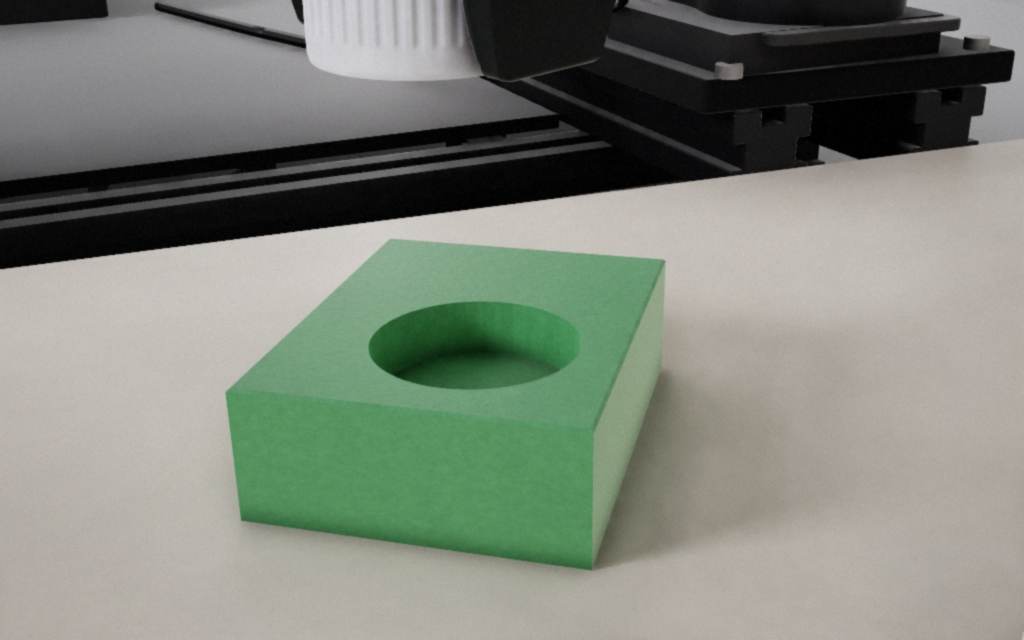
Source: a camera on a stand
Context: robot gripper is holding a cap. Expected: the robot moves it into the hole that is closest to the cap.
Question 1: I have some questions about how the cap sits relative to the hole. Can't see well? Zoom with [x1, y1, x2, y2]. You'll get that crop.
[160, 0, 780, 620]
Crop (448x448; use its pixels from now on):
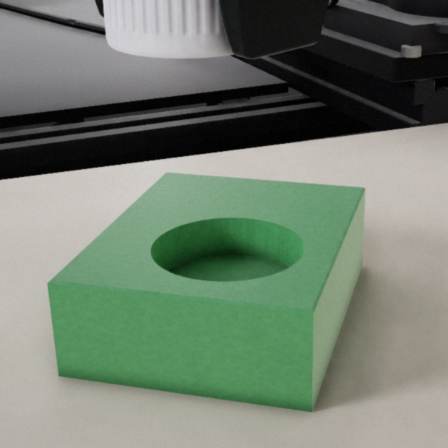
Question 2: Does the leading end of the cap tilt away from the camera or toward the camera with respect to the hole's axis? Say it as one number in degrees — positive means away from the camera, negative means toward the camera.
2
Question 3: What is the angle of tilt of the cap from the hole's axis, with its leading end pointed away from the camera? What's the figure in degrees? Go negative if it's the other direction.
2
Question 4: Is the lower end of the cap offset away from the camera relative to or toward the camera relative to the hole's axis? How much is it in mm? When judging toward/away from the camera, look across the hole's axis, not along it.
Toward, 8.2 mm
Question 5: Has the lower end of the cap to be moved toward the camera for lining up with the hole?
No
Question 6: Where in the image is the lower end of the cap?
(191, 38)
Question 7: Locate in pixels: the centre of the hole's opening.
(227, 247)
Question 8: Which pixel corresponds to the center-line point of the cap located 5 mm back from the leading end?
(190, 15)
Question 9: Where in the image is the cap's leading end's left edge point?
(106, 41)
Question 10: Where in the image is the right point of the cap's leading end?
(275, 36)
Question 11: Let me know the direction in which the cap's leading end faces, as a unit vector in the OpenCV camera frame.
[0.01, 0.91, 0.42]
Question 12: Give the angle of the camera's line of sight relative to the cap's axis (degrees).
78°
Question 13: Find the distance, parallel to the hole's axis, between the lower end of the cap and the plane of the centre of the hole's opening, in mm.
52.4 mm
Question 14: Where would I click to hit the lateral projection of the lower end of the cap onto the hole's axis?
(221, 31)
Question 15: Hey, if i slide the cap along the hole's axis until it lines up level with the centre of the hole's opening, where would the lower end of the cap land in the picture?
(201, 262)
